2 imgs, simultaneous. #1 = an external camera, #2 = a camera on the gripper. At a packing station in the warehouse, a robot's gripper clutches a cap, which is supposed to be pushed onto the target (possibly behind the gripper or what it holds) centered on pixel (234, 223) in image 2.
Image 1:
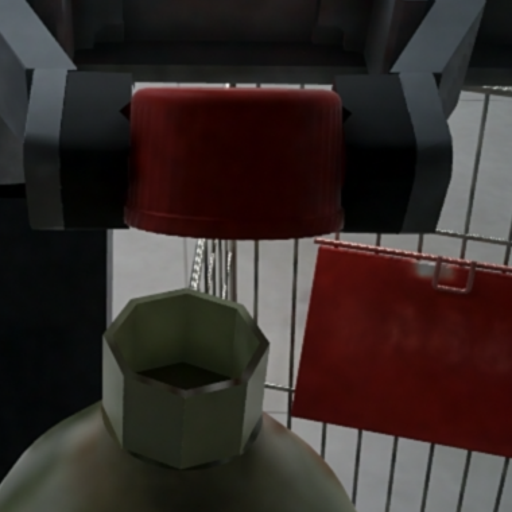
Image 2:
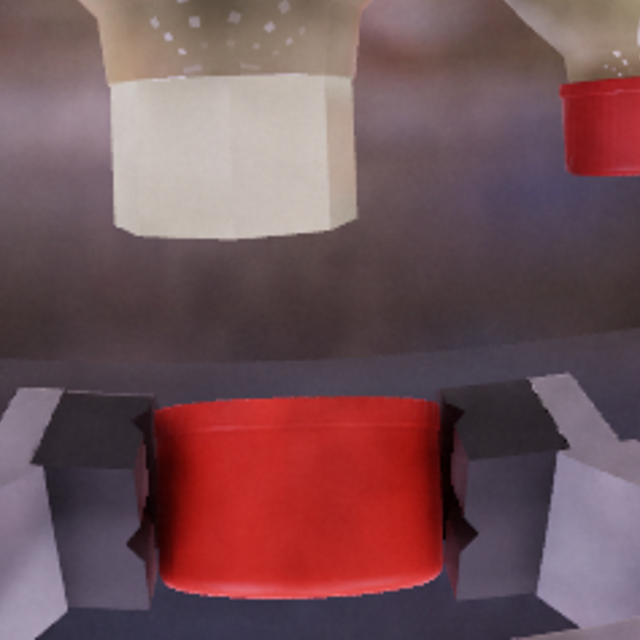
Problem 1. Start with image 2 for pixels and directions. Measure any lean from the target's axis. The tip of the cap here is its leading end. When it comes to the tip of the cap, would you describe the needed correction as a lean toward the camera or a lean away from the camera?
Toward
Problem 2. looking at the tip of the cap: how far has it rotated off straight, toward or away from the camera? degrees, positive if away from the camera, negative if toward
+25.6°
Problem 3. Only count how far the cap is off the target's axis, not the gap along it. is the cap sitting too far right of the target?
yes
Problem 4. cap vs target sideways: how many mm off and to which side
5.8 mm, right
